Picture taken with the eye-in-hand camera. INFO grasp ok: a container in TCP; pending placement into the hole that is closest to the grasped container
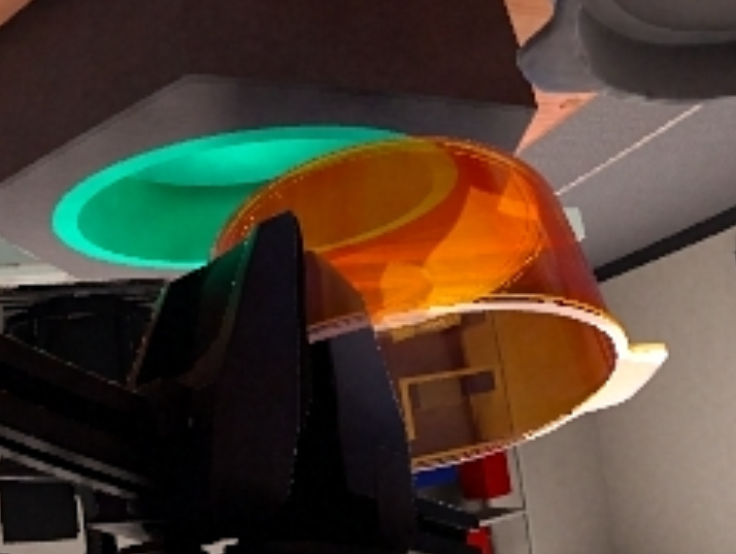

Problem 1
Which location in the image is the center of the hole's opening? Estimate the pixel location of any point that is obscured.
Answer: (258, 214)
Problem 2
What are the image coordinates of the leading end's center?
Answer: (386, 249)
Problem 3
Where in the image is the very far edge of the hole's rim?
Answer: (276, 255)
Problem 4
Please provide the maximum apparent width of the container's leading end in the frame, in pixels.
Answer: 340 px
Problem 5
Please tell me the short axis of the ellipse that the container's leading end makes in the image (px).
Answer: 191 px
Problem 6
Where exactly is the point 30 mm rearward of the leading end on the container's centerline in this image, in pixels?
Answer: (409, 372)
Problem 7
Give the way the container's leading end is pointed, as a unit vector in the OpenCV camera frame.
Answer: [-0.08, -0.80, 0.59]
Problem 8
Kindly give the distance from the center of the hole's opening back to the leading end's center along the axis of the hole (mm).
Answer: 13.8 mm
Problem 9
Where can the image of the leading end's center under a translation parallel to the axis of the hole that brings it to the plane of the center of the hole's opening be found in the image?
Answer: (375, 191)
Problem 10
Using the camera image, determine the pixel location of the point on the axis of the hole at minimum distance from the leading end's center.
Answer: (265, 271)
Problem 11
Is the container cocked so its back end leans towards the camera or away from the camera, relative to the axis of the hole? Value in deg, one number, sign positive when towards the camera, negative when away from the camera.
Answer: +20
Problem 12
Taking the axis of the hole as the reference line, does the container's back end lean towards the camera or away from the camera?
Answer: towards
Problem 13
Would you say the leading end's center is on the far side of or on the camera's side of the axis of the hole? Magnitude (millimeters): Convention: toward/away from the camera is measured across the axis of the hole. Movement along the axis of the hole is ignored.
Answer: Hard to tell from this view: probably between 10.0 mm to the camera's side and 0.0 mm. A closer look or another angle would help.
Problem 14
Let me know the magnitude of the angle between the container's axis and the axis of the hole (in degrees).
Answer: 20 deg
